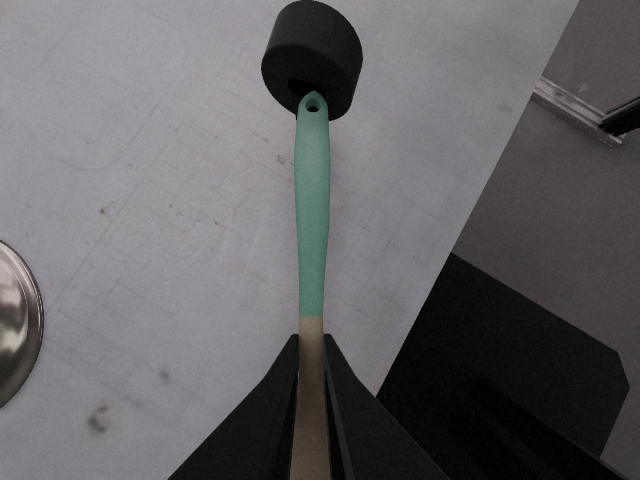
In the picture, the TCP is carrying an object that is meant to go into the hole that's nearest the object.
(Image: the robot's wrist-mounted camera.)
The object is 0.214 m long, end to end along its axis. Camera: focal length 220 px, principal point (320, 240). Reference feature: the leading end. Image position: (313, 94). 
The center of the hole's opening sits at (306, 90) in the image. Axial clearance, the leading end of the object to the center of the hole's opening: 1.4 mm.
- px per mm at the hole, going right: 2.1
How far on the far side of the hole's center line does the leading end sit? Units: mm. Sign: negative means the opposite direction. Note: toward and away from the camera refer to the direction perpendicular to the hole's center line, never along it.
-2
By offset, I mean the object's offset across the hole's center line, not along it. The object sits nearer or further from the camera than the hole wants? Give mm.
Nearer, 2 mm.
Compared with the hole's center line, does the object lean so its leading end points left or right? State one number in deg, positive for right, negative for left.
-15
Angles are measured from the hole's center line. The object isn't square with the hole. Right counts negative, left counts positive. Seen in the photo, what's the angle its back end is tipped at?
-15°
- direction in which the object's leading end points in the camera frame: [0.00, -1.00, 0.08]
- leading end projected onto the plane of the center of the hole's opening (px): (314, 92)
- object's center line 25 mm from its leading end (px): (313, 142)
